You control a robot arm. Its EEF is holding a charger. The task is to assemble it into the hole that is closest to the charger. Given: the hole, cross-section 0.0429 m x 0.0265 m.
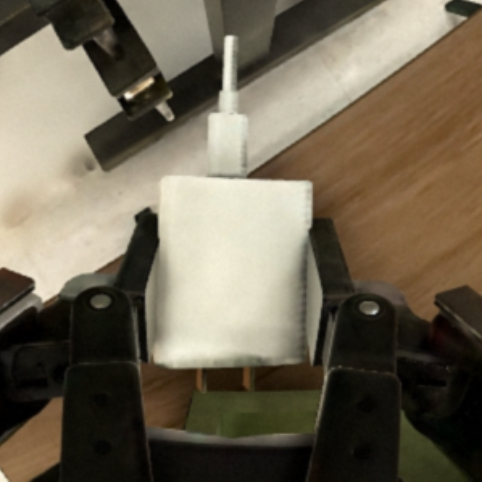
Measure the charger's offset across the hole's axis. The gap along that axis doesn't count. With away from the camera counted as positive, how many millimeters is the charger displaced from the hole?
-5.1 mm

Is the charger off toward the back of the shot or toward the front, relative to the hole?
Toward the front

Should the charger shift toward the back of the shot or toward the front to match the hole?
Toward the back

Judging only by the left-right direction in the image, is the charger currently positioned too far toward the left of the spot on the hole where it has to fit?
Yes

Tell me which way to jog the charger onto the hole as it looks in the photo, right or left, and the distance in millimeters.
Right, 18.8 millimeters

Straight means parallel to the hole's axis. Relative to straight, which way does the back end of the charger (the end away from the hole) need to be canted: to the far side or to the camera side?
Camera side

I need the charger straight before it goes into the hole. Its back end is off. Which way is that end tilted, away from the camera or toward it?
Away from the camera.

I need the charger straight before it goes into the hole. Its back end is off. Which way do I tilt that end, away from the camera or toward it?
Toward the camera.
